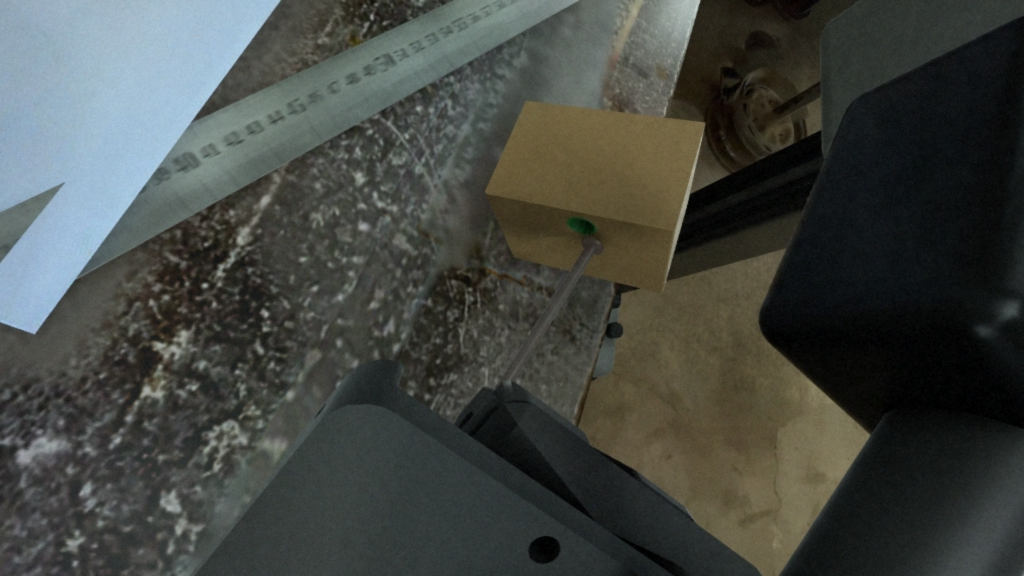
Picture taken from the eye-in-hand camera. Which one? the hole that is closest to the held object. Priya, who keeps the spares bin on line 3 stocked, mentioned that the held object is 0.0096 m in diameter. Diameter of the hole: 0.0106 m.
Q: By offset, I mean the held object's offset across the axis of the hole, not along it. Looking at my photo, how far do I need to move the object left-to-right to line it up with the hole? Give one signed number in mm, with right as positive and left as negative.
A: -7 mm
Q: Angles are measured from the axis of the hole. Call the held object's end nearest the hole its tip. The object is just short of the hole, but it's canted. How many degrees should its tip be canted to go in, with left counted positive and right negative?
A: +12°
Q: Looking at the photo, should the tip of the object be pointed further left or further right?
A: It should be pointed further left.
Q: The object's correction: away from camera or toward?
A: Toward the camera.
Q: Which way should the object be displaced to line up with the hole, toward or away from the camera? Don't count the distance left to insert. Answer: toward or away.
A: toward
